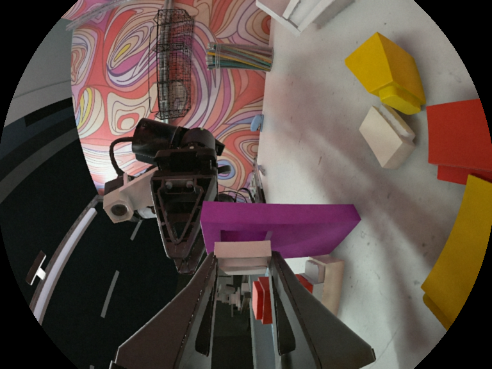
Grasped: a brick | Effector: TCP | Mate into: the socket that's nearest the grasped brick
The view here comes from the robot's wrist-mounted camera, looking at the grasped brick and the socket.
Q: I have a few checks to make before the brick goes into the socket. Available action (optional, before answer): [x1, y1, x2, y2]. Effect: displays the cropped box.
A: [170, 180, 290, 300]
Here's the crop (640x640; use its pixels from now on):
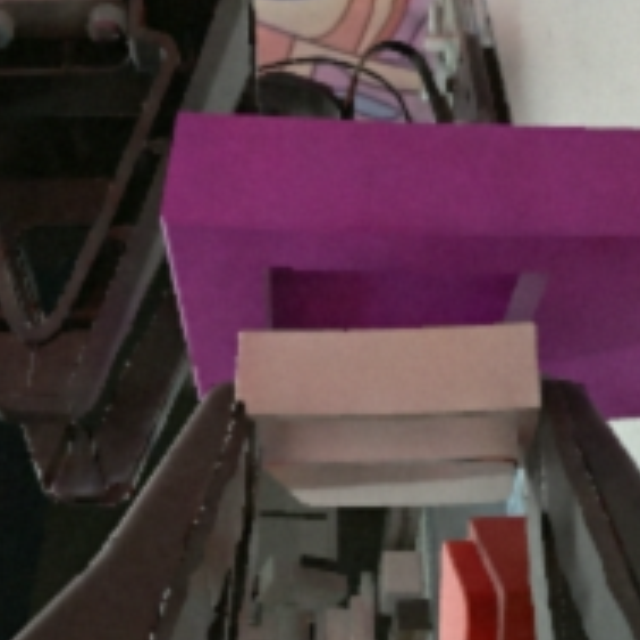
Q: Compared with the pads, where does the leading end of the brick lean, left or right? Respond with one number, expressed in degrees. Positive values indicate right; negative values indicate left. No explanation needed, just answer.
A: -1
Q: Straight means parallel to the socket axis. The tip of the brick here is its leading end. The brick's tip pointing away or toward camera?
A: toward
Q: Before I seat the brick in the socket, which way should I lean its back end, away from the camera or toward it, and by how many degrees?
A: Toward the camera, by 8 degrees.
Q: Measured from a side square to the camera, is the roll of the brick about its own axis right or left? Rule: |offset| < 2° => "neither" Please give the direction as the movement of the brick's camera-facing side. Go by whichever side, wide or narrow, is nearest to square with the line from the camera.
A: left
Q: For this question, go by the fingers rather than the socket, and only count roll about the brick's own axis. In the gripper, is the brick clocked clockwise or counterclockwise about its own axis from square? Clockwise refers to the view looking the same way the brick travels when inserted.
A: counterclockwise
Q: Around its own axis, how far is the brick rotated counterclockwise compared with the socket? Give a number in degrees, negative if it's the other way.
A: +10
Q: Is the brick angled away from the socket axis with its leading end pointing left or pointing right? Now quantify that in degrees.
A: 1° right
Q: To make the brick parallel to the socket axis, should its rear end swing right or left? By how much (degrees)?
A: 1° right
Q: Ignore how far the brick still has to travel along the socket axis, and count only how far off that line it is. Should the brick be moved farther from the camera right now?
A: Yes
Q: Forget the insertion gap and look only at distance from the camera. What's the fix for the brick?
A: Move it away from the camera.
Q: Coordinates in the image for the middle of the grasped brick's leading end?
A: [396, 373]
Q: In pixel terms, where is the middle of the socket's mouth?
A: [396, 339]
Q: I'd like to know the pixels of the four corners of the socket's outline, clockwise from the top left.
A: [261, 267], [551, 272], [500, 392], [270, 389]
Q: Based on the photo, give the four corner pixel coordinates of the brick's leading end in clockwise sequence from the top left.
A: [238, 330], [534, 321], [522, 402], [291, 409]
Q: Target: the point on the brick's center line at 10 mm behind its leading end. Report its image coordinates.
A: [397, 452]
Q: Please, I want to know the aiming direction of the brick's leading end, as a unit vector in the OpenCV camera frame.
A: [-0.01, -0.77, 0.64]
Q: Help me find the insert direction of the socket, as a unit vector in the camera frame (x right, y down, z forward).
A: [-0.03, -0.68, 0.74]
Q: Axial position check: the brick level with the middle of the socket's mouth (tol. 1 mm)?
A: no
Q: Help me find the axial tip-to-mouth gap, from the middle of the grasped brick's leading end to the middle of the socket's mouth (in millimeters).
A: 6.2
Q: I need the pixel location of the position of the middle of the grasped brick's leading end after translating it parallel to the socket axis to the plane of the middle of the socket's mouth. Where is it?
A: [395, 329]
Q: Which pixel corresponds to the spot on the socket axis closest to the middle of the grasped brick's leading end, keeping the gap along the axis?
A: [397, 383]
